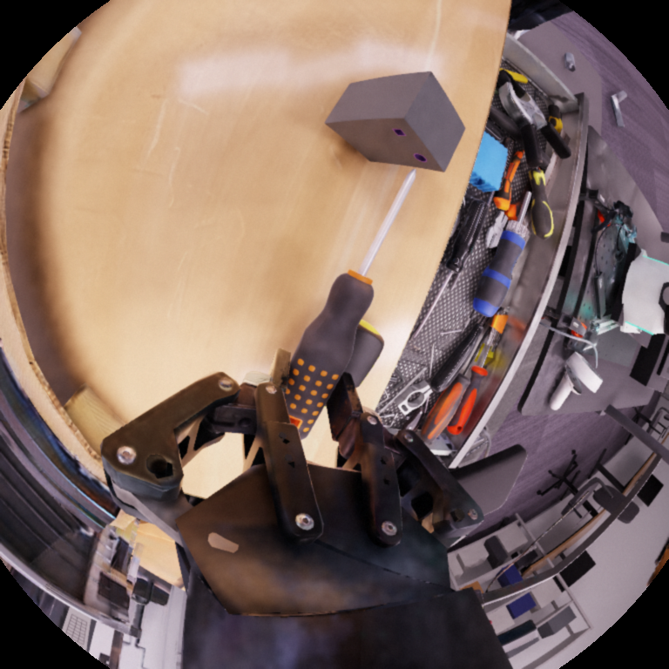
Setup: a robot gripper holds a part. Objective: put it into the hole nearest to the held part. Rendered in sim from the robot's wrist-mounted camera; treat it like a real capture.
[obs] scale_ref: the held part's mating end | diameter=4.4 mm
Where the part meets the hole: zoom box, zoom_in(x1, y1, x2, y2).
zoom_in(360, 130, 460, 230)
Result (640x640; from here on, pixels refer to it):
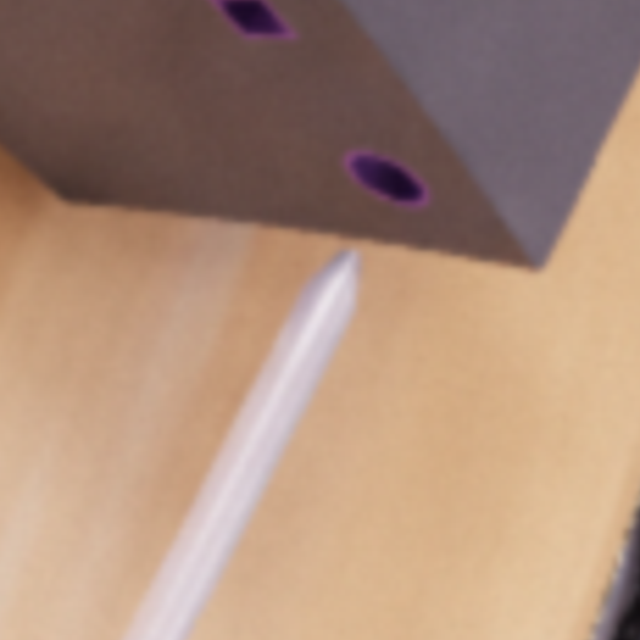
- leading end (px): x=352, y=253
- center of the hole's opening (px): x=386, y=179
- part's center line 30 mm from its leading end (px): x=191, y=570
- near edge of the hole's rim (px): x=394, y=164
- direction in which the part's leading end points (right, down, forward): [0.43, -0.85, -0.29]
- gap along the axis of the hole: 7 mm
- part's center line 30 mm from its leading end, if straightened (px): x=190, y=566
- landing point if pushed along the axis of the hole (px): x=385, y=188
